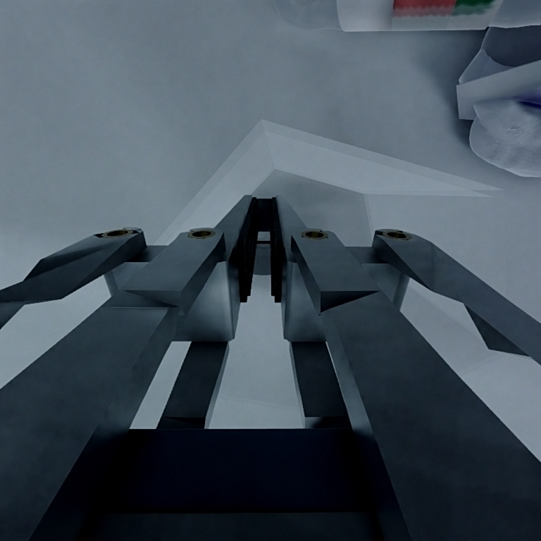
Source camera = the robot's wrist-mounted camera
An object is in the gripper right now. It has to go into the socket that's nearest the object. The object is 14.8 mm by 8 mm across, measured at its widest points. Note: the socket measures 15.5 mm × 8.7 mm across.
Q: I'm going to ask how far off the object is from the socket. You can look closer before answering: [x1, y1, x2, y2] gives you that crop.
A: [220, 150, 320, 250]
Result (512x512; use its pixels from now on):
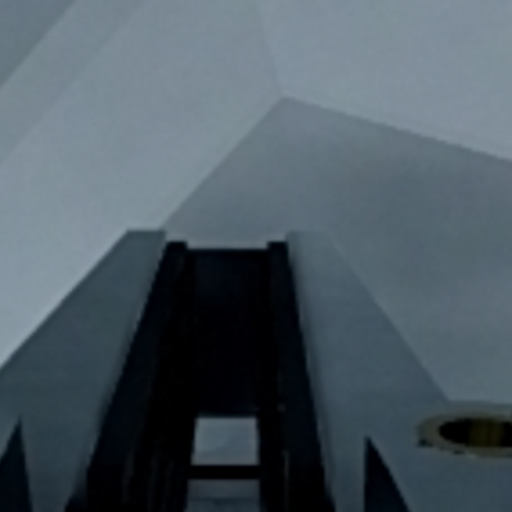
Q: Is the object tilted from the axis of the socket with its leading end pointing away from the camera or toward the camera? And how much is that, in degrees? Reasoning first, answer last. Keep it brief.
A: If it were straight, the object would be seen about 81° from end-on
It's seen about 92° from end-on
Its back end leans 92 - 81 = 11° away from the camera, so its leading end points toward the camera
Answer: toward, 11°
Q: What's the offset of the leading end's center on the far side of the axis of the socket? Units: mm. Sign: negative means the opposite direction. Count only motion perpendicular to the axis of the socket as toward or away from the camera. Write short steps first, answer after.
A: Leading end at x=228, y=417, socket at x=228, y=472
Gap along the axis ≈ 7.1 mm
Pushed straight in, it lands at x=229, y=477
Its miss has a component of 5.8 px toward the camera
Scale that way ≈ 1.72 px/mm
Offset = 5.8 / 1.72 = 3.4 mm
Answer: -3.4
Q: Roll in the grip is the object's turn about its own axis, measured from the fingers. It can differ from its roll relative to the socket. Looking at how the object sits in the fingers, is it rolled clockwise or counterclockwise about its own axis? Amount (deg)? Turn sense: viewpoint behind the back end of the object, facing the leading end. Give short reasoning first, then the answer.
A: Across its leading end, its midline runs from x=166, y=417 to x=290, y=418
Square in the fingers, that would run from x=166, y=417 to x=290, y=418
So it's rolled about 0°
Answer: 0°
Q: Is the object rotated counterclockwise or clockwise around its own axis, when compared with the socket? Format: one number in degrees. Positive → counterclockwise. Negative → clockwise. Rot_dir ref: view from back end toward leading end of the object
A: 2
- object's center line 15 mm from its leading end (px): x=228, y=286
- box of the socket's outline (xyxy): [163, 464, 292, 479]
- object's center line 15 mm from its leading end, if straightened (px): x=226, y=285
